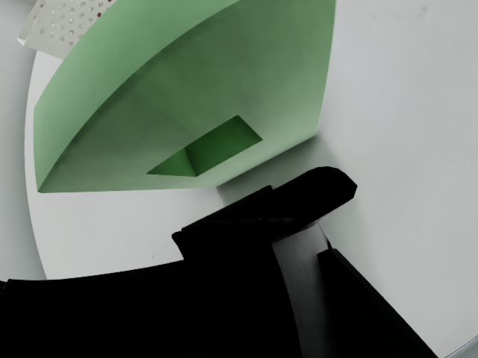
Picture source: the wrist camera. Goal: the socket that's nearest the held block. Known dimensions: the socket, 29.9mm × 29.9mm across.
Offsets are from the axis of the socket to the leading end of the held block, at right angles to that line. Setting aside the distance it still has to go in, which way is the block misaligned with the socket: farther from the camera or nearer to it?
Farther
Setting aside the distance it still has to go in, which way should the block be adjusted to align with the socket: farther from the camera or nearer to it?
Nearer
